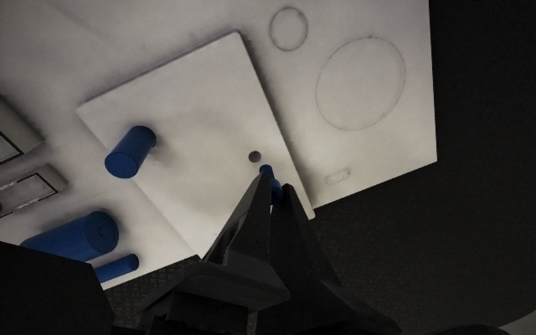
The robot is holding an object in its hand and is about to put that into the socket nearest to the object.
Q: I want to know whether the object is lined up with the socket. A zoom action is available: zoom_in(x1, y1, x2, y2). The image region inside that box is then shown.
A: zoom_in(210, 110, 310, 210)
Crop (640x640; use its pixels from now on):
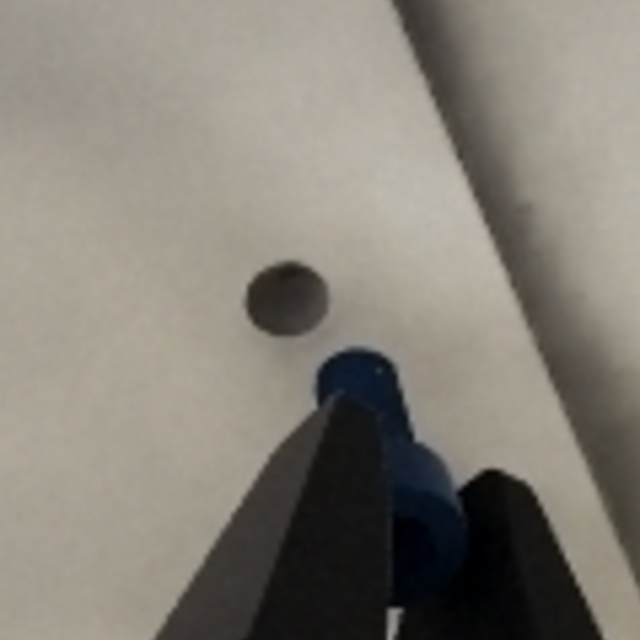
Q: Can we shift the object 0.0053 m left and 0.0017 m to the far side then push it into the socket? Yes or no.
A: Yes. It's already straight, so go ahead.
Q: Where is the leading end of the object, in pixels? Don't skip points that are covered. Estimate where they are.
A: (355, 381)
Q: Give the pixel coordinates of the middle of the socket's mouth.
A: (288, 301)
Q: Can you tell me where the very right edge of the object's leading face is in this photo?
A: (397, 373)
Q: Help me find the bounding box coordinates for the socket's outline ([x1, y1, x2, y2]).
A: [246, 264, 329, 336]
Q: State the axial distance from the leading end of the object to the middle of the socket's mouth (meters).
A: 0.0214
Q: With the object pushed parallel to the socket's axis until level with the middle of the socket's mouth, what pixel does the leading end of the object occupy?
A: (334, 278)
